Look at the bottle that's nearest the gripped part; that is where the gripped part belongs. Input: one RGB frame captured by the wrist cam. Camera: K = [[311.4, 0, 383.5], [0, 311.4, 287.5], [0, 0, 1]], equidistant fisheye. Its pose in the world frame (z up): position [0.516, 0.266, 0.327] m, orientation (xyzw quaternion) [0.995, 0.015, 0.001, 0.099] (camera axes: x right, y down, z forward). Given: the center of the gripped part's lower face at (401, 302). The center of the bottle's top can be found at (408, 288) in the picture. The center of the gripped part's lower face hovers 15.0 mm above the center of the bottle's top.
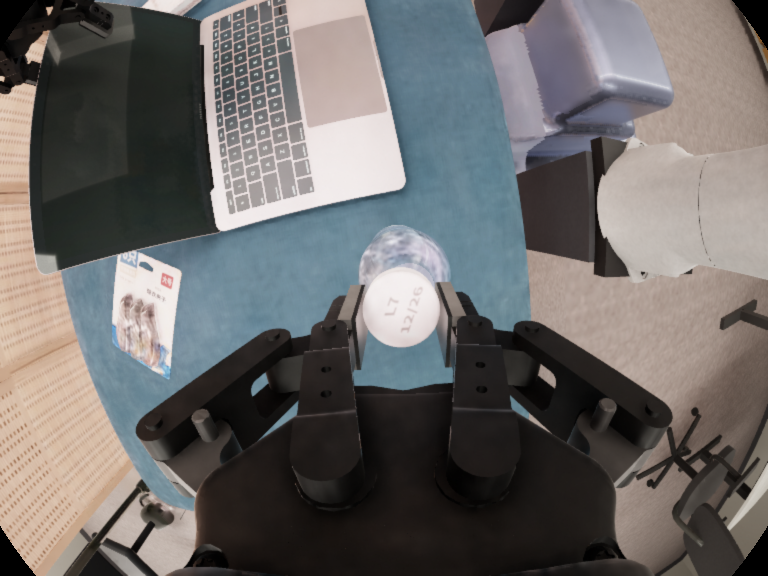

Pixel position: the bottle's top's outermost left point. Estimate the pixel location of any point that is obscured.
(382, 288)

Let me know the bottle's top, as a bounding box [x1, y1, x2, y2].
[383, 263, 434, 313]

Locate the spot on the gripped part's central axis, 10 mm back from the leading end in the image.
(401, 306)

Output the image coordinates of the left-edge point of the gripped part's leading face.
(365, 302)

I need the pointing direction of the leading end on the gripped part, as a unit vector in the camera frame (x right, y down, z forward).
[0.04, -0.13, 0.99]

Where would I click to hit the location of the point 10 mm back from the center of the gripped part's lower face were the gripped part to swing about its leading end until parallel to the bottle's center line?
(402, 308)

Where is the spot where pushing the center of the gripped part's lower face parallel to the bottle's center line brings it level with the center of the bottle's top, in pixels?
(399, 295)

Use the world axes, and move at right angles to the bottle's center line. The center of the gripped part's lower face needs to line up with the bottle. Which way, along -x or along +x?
+x

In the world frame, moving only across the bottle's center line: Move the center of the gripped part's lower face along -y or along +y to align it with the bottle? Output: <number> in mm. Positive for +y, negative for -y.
3

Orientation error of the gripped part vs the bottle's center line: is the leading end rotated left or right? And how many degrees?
2° right

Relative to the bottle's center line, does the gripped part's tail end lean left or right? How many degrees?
2° left

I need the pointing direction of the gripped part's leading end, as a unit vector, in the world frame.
[0.04, -0.06, -1.00]

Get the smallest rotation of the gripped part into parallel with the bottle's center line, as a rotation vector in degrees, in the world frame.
[4, 2, 0]

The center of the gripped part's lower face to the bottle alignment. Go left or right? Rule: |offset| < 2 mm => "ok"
Right

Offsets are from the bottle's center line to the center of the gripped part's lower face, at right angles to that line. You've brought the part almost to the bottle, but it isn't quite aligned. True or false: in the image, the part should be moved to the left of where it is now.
False

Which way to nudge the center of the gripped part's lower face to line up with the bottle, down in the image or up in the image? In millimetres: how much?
3 mm up

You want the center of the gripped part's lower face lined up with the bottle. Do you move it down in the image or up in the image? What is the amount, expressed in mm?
3 mm up
